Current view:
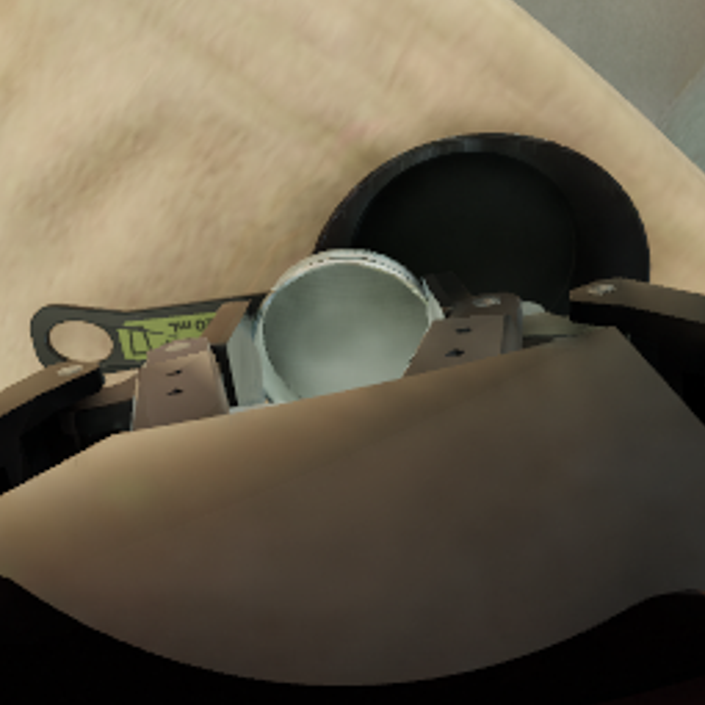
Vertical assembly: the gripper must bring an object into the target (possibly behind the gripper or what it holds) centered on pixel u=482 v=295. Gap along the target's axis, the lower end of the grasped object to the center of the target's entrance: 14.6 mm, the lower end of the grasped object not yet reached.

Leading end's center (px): [348, 333]
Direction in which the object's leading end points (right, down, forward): [0.06, -0.25, 0.97]
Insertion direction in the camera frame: [0.06, -0.23, 0.97]
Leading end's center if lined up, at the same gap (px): [492, 314]
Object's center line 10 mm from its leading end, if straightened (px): [348, 349]
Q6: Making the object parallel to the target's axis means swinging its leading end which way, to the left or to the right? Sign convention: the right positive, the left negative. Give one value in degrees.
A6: 0
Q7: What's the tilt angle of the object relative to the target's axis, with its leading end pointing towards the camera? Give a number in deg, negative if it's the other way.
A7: 1
